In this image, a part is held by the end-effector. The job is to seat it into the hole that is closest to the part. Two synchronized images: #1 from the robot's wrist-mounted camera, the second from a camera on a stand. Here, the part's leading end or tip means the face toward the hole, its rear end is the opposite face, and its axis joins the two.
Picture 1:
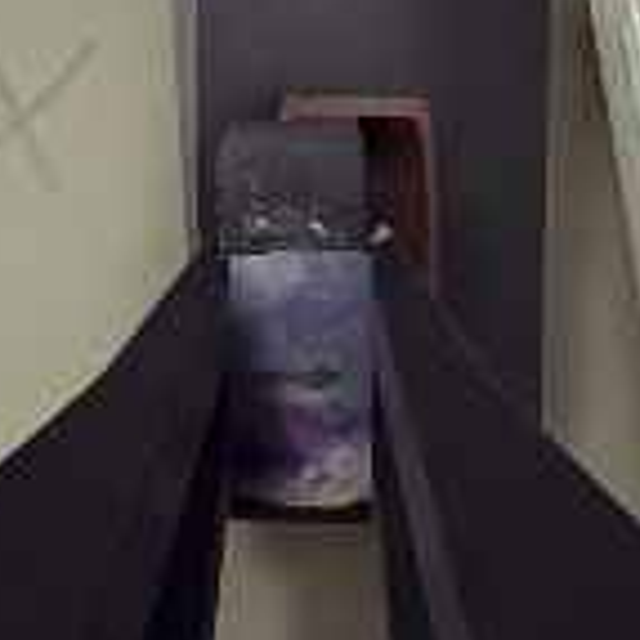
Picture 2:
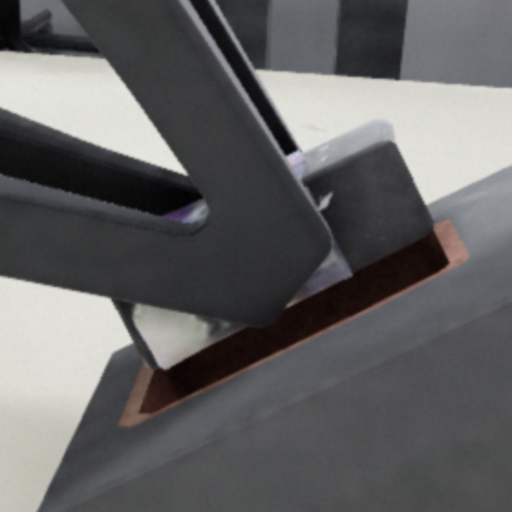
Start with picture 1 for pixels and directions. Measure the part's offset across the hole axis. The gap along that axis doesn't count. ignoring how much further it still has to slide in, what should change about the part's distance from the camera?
make it farther
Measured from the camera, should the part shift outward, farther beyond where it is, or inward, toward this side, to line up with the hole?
Outward
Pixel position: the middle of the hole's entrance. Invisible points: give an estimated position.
[359, 285]
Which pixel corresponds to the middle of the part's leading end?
[303, 284]
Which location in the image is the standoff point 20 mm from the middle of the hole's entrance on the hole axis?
[366, 352]
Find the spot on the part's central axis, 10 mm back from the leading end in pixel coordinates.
[302, 314]
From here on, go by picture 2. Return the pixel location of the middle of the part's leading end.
[294, 283]
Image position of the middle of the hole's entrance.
[294, 316]
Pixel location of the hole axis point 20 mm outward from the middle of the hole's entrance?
[223, 179]
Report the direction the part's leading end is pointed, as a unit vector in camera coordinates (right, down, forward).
[0.42, 0.88, 0.21]
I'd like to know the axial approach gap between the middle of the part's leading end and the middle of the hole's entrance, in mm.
1.8
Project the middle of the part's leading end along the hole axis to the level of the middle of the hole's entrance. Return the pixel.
[300, 295]
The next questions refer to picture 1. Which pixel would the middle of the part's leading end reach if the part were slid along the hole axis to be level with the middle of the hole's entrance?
[304, 279]
